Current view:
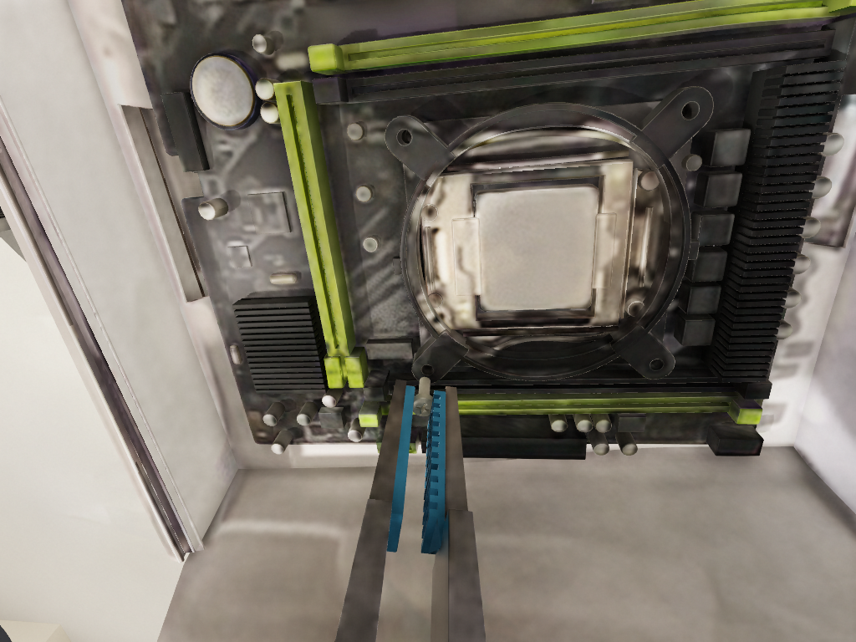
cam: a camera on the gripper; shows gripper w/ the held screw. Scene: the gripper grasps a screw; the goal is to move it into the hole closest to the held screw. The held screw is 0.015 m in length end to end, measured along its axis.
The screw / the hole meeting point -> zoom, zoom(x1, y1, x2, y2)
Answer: zoom(380, 330, 480, 430)
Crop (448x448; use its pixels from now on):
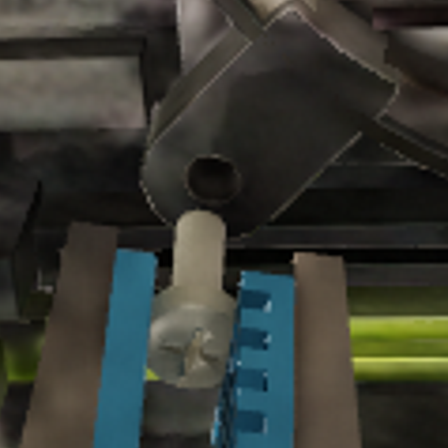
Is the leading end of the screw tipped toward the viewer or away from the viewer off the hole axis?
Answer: toward
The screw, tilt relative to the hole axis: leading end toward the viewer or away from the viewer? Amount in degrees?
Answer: toward, 5°
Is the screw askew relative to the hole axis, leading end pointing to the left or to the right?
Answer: left
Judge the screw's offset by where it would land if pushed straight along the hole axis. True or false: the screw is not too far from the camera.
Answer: False
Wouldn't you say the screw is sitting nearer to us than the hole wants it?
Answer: No
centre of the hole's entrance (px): (212, 180)
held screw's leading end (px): (200, 226)
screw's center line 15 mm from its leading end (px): (192, 351)
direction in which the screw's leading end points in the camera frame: [0.04, -0.51, 0.86]
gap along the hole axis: 2.1 mm
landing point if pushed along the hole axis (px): (203, 213)
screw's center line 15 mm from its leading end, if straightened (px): (177, 333)
